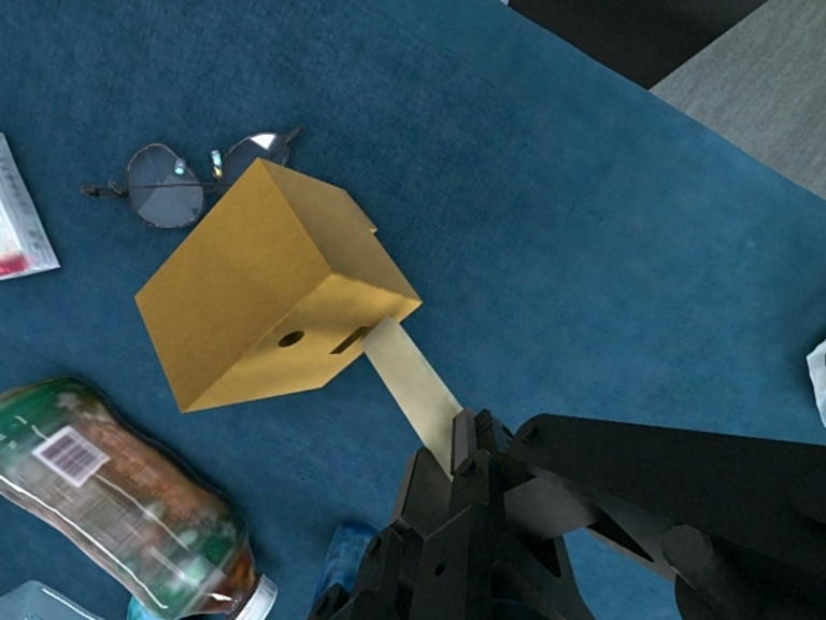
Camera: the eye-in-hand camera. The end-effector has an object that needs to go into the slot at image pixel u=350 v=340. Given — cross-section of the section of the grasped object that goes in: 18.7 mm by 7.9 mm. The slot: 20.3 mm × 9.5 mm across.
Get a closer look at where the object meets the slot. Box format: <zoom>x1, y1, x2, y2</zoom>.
<zoom>280, 280, 470, 470</zoom>
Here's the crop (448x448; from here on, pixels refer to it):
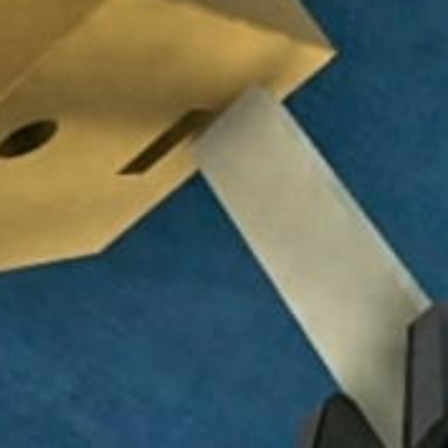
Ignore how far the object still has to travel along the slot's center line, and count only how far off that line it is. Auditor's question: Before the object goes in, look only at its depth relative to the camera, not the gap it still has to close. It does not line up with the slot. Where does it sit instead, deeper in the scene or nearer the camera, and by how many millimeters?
Deeper in the scene, 5.1 mm
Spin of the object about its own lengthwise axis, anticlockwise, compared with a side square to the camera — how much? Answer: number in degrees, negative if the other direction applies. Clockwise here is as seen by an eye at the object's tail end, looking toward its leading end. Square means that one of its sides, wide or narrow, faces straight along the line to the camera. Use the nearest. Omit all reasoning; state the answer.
21
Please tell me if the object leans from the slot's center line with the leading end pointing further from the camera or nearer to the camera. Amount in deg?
10° further
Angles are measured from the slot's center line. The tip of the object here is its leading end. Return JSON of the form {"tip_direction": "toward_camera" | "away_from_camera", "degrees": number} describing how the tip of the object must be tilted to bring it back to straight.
{"tip_direction": "toward_camera", "degrees": 10}
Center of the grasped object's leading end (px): (230, 120)
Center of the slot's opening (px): (166, 142)
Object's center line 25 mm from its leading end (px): (299, 219)
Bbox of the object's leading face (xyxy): [187, 84, 273, 154]
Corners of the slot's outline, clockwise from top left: (114, 175), (192, 108), (217, 110), (143, 173)
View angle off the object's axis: 62°
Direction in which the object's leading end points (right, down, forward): [-0.55, -0.70, 0.45]
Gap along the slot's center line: 1.5 mm
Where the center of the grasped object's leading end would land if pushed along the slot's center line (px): (226, 114)
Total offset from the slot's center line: 13.5 mm
